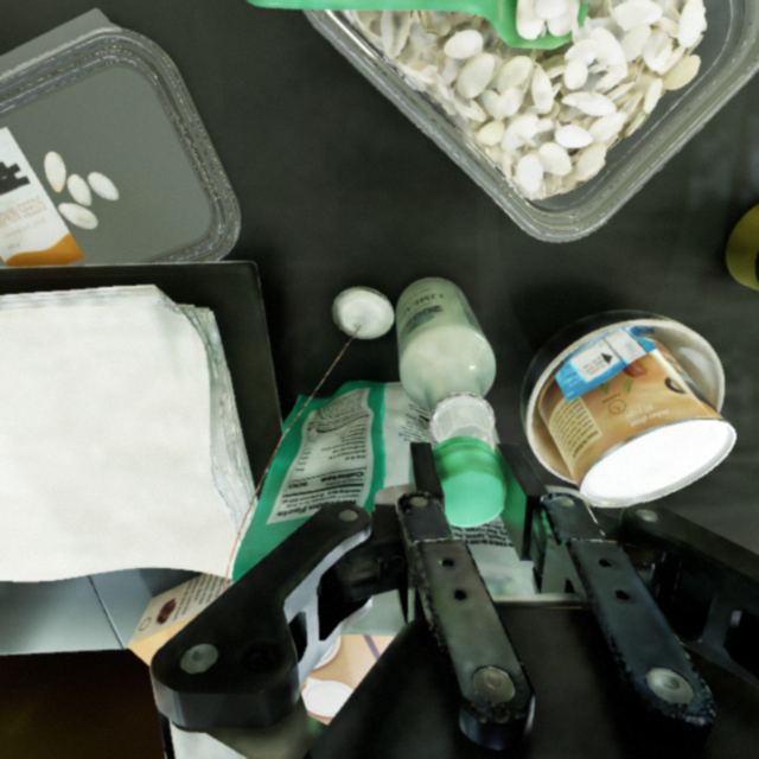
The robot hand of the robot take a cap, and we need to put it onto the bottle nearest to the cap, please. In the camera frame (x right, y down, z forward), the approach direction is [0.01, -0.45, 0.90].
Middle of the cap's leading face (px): (460, 464)
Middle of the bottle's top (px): (468, 445)
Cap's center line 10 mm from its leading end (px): (465, 483)
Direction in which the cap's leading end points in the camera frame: [-0.01, -0.47, 0.88]
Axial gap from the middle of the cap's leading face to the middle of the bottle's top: 13.6 mm
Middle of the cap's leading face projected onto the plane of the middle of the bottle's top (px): (455, 443)

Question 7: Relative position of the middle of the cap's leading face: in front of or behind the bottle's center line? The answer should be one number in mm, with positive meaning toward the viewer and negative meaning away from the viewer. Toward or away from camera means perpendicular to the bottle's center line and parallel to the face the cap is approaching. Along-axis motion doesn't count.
2.4

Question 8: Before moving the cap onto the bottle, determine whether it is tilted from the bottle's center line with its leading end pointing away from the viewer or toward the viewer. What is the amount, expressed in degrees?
1° toward
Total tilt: 1°
